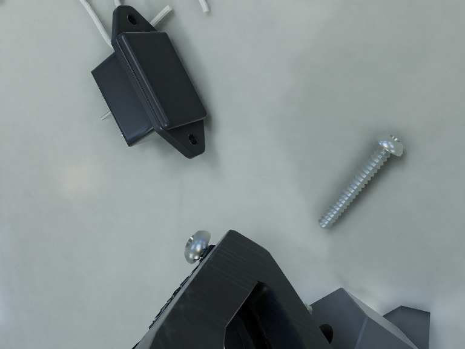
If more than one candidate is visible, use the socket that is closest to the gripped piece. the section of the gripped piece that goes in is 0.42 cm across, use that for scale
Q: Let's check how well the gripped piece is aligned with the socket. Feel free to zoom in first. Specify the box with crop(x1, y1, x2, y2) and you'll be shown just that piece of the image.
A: crop(280, 249, 380, 349)
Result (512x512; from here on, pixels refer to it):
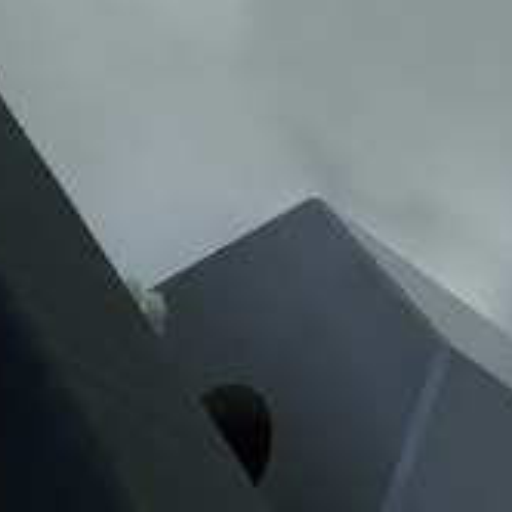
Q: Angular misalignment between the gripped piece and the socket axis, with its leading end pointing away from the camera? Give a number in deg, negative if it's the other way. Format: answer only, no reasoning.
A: -5
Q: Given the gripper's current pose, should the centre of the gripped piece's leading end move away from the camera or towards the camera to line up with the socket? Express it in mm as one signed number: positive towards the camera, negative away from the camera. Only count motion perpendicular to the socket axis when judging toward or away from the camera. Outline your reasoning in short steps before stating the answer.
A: Leading end at (152, 343), socket at (212, 458)
Gap along the axis ≈ 8.6 mm
Pushed straight in, it lands at (283, 432)
Its miss has a component of 48.2 px towards the camera
Scale that way ≈ 13.7 px/mm
Offset = 48.2 / 13.7 = 3.5 mm
Final answer: -3.5
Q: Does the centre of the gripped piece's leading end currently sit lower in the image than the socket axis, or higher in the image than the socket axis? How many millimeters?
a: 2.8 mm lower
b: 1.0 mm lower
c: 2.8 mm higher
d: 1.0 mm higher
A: c
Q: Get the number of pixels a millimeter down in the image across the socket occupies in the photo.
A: 21.4
